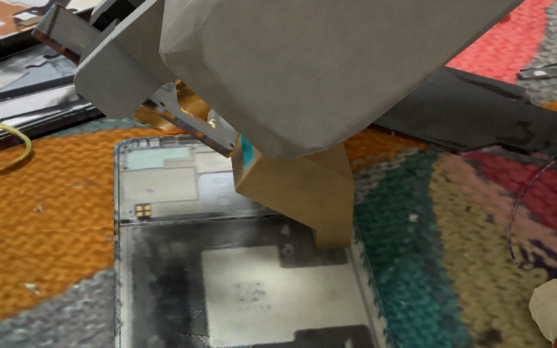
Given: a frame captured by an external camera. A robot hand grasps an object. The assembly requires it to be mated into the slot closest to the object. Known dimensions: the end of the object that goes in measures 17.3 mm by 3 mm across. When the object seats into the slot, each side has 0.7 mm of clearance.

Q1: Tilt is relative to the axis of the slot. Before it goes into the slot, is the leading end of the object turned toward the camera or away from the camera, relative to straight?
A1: toward

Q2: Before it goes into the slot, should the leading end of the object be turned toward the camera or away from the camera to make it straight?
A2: away

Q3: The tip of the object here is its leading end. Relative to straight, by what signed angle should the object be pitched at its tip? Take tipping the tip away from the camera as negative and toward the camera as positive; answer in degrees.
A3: -3°

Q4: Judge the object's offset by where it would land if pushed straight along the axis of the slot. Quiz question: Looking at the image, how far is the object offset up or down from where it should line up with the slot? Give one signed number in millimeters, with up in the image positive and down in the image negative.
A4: -1.4 mm

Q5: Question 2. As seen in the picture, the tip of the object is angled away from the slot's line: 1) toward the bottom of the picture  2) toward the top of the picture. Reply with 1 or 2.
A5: 1

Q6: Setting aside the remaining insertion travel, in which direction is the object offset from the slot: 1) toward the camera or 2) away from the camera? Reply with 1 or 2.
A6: 1
